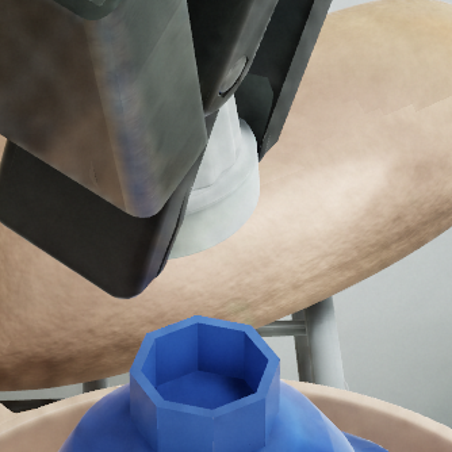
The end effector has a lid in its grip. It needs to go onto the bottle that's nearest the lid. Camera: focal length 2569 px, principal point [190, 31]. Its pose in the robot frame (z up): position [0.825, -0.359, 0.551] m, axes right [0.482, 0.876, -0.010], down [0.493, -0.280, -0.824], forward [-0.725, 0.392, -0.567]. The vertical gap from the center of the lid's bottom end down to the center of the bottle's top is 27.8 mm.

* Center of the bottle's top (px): [205, 365]
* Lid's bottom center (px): [163, 197]
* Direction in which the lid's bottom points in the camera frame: [0.12, 0.81, 0.58]
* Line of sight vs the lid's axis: 51°
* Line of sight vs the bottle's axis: 48°
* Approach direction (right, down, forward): [0.01, 0.82, 0.57]
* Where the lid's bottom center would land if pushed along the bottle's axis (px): [166, 365]
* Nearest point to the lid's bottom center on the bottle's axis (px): [204, 197]

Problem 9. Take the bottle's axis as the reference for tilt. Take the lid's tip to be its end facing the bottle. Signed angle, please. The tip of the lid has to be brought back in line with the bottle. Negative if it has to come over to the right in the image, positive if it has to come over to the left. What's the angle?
6°

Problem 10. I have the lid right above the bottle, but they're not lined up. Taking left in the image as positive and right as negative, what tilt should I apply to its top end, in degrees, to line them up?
-6°

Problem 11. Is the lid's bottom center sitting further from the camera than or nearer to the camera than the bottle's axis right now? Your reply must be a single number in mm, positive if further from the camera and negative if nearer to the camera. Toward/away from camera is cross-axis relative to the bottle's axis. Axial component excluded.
0

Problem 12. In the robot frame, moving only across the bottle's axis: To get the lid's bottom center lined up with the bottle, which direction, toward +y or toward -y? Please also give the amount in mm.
+y, 4 mm

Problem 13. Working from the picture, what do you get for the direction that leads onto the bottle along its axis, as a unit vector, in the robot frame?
[0.00, 0.00, -1.00]

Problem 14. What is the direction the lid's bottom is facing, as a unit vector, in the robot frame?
[0.04, 0.11, -0.99]

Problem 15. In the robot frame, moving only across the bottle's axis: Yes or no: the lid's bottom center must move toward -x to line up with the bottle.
No

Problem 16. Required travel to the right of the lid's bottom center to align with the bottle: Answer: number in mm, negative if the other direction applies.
5

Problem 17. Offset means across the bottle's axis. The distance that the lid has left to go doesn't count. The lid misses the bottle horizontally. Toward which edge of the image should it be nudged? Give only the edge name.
right
